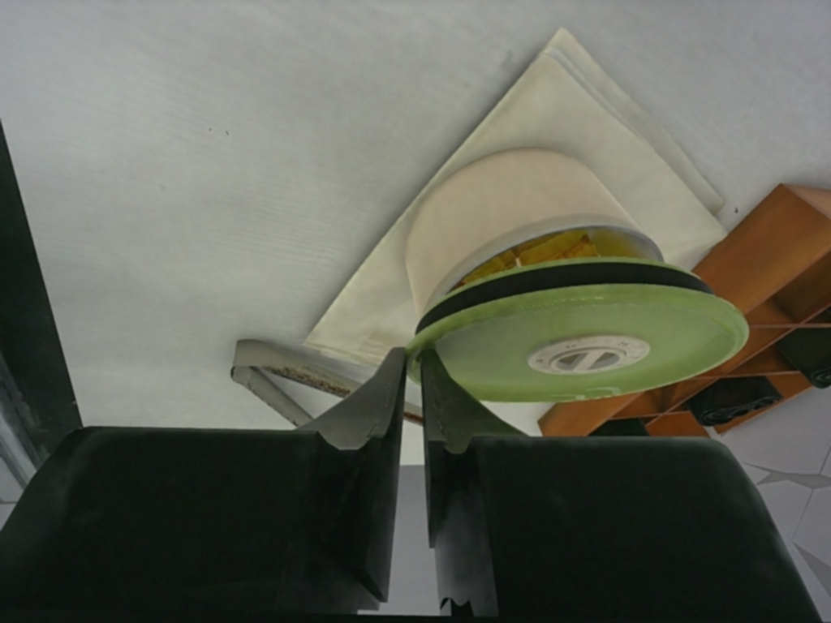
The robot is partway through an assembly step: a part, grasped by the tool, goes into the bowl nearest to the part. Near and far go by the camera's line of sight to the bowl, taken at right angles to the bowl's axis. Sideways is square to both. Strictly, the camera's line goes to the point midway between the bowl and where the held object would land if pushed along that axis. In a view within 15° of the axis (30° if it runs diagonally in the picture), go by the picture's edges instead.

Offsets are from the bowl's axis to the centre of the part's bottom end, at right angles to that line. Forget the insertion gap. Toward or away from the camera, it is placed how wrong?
Too much toward the camera

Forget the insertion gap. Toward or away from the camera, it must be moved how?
Away from the camera

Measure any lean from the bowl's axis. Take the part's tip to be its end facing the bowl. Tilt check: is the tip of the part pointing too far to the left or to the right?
right

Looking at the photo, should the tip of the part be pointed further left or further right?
It should be pointed further left.

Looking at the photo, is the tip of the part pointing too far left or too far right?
It's pointing too far right.

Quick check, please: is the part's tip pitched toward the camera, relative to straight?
Yes

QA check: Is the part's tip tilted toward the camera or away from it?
The tip is tilted 7° toward the camera.

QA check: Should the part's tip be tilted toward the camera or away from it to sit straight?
The tip should be tilted 7° away from the camera.
